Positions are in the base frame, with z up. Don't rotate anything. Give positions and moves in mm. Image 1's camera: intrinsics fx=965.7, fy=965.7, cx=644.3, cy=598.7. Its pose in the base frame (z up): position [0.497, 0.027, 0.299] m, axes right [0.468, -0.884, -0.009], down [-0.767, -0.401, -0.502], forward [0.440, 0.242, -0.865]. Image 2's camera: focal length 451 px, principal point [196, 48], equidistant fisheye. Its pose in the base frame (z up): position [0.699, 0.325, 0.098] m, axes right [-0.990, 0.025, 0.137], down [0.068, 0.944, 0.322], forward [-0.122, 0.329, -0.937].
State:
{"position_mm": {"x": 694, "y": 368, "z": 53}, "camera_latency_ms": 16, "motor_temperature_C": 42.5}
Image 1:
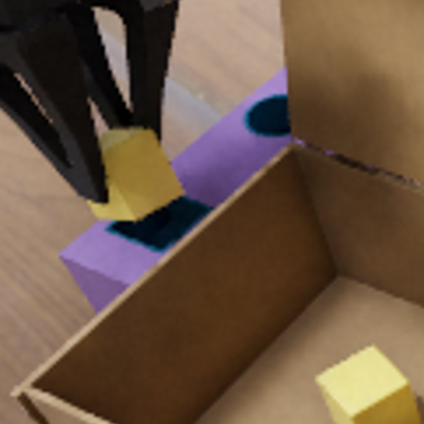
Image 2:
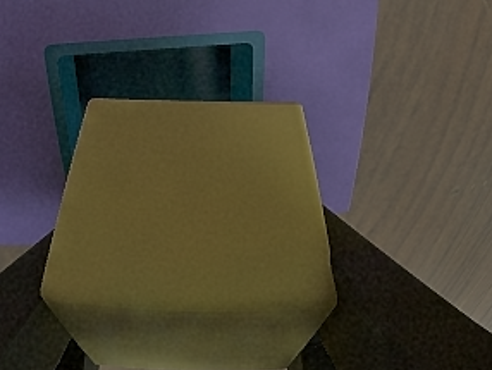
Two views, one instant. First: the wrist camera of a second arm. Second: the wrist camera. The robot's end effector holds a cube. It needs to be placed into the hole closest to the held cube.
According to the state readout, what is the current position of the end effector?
{"x": 694, "y": 368, "z": 53}
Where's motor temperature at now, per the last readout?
42.5 C
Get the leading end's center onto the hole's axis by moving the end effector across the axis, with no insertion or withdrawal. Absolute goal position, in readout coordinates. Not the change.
{"x": 698, "y": 368, "z": 53}
